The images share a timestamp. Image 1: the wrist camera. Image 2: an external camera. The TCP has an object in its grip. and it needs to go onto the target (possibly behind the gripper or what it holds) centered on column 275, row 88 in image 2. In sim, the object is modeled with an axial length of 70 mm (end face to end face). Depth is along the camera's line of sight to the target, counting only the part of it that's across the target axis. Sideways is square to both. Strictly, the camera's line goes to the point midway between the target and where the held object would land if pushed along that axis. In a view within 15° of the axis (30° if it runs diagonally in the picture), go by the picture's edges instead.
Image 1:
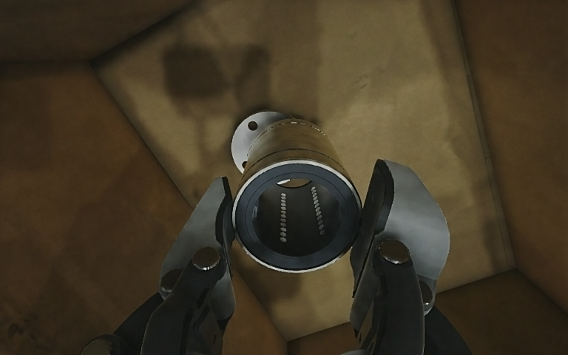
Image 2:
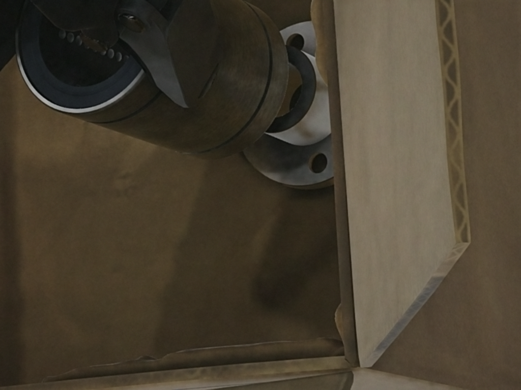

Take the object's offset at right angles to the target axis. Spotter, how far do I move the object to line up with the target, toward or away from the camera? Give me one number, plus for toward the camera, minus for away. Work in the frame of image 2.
+14.4 mm
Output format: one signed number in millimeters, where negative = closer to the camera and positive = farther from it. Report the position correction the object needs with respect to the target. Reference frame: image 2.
-14.4
